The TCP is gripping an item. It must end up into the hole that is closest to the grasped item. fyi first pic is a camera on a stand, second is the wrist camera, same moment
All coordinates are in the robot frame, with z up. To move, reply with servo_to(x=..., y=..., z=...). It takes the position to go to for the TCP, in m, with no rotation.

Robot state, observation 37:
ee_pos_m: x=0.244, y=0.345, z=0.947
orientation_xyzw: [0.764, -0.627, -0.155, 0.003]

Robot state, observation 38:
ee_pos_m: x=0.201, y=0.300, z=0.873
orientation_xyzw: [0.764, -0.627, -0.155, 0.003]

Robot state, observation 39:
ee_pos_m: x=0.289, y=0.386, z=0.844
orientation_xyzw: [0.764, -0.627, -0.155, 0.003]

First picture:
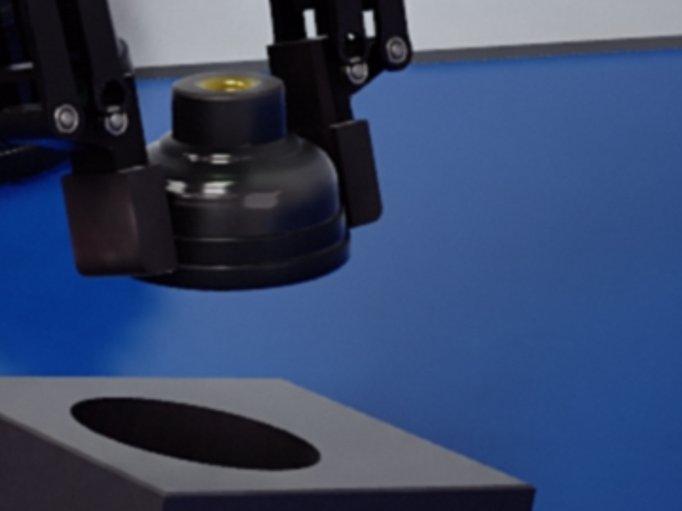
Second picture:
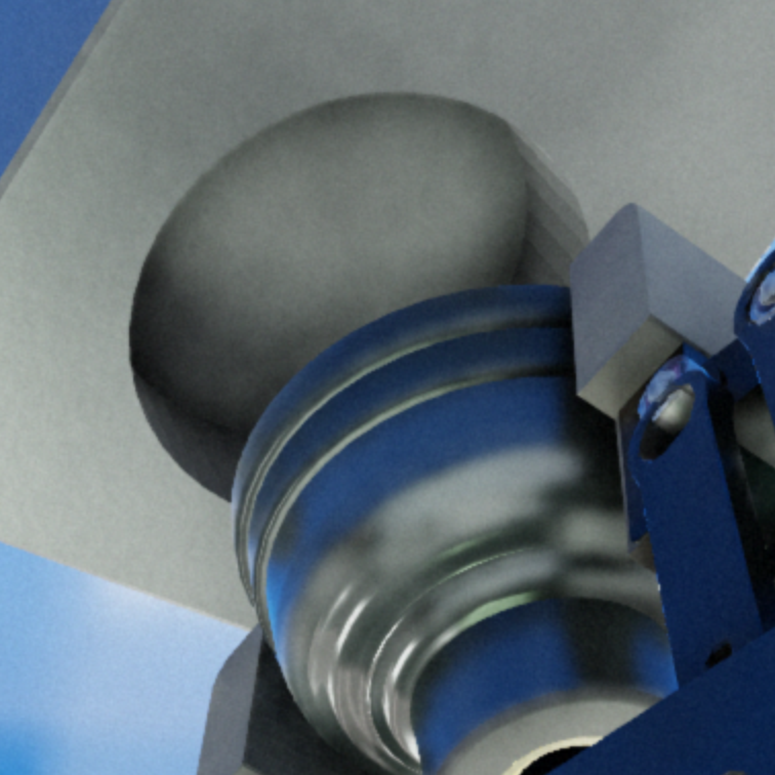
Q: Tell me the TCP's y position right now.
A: 0.386
